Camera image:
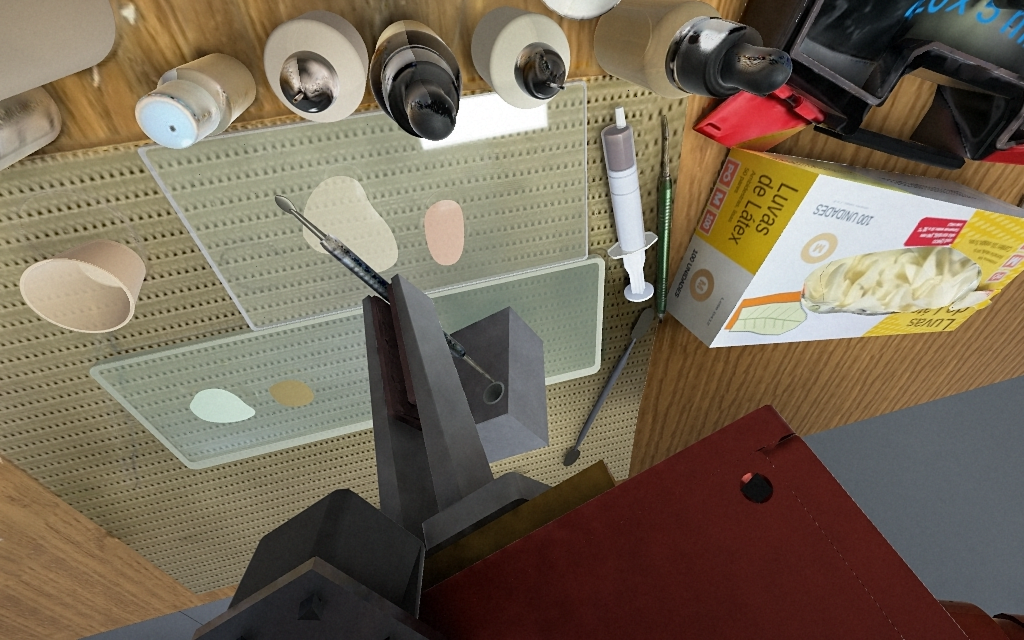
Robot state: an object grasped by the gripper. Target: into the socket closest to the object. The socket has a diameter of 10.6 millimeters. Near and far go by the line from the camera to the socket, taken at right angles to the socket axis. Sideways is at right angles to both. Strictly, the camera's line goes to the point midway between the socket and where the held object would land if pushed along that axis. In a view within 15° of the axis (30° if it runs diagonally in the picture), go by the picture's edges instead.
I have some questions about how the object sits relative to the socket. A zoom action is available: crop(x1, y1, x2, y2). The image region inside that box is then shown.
crop(450, 330, 550, 430)
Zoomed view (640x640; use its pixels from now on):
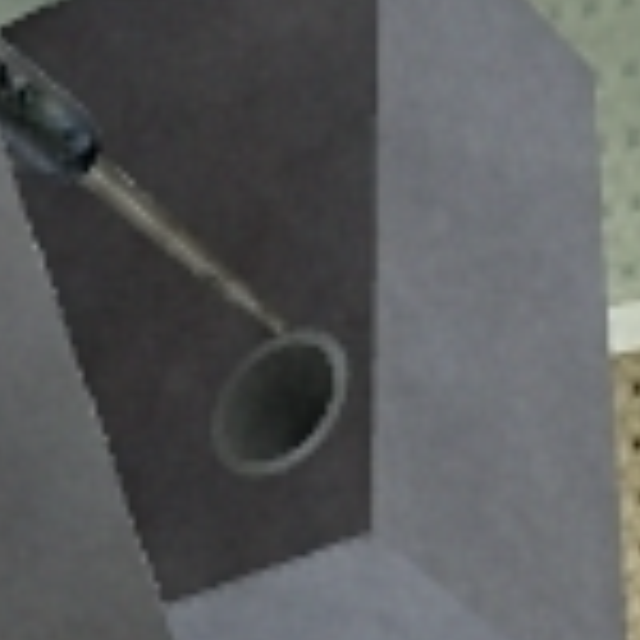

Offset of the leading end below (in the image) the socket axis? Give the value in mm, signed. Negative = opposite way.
-4.4

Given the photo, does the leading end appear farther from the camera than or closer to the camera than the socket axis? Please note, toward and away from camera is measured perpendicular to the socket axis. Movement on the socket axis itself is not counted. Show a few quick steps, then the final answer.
Leading end at [283, 330], socket at [279, 401]
Gap along the axis ≈ 5.6 mm
Pushed straight in, it lands at [325, 365]
Its miss has a component of 13.8 px closer to the camera
Scale that way ≈ 8.72 px/mm
Offset = 13.8 / 8.72 = 1.6 mm
Answer: Closer

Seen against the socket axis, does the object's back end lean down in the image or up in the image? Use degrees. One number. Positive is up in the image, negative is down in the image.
0

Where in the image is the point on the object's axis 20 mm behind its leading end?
[119, 191]

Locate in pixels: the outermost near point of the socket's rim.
[314, 431]

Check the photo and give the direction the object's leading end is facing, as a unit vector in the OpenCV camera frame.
[0.56, 0.58, 0.59]

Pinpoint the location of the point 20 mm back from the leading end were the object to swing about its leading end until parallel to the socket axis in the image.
[120, 193]
